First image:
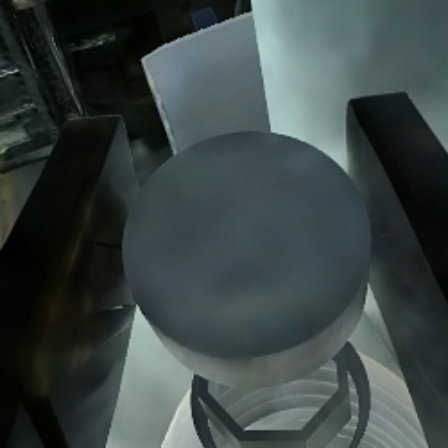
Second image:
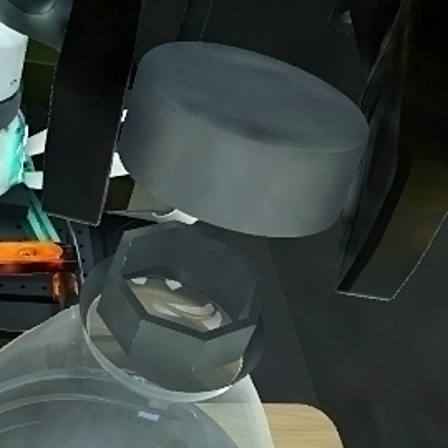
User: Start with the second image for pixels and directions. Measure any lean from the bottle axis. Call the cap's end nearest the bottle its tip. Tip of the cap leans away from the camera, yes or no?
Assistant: No
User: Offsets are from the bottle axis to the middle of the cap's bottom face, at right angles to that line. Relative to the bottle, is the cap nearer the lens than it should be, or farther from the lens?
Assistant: Nearer
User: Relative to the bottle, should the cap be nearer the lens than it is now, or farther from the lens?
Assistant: Farther
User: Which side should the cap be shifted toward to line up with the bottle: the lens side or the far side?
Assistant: the far side
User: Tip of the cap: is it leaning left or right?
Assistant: Right.
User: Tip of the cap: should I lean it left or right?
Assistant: Left.
